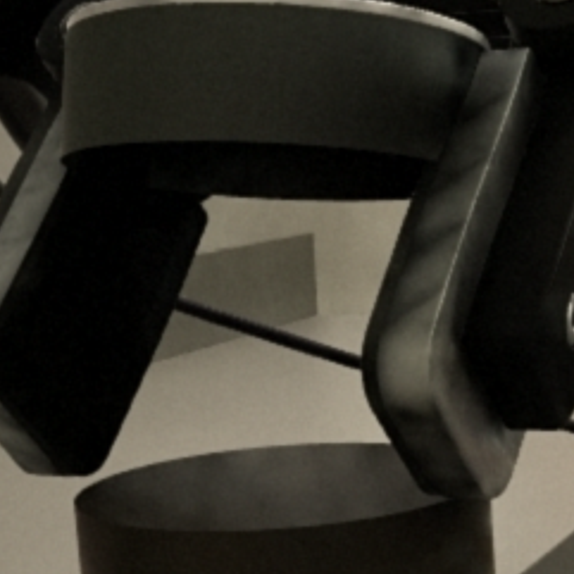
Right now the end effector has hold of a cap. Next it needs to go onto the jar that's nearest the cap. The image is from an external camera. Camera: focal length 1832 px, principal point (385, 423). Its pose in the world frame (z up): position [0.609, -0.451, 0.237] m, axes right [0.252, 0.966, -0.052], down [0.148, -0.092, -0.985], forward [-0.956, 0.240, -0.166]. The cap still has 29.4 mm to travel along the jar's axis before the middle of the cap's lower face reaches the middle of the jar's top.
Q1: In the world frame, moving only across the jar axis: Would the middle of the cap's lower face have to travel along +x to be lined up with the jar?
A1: yes
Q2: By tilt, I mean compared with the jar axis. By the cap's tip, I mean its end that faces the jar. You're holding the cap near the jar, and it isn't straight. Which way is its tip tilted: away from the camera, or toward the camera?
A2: toward
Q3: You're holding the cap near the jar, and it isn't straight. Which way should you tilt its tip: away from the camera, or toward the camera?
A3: away
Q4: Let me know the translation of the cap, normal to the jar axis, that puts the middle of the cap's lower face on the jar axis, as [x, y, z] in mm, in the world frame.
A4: [2.1, -1.4, 0.0]
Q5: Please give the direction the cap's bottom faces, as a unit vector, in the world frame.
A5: [0.14, -0.13, -0.98]
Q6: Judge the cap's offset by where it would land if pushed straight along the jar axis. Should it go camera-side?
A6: Yes.
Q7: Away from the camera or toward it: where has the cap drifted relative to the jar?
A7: Away from it
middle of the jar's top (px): (282, 480)
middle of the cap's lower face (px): (274, 174)
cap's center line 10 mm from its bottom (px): (278, 70)
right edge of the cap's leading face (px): (484, 184)
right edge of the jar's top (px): (490, 466)
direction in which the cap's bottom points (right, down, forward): [-0.04, 1.00, 0.00]
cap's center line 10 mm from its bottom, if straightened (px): (267, 68)
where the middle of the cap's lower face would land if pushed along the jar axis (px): (292, 474)
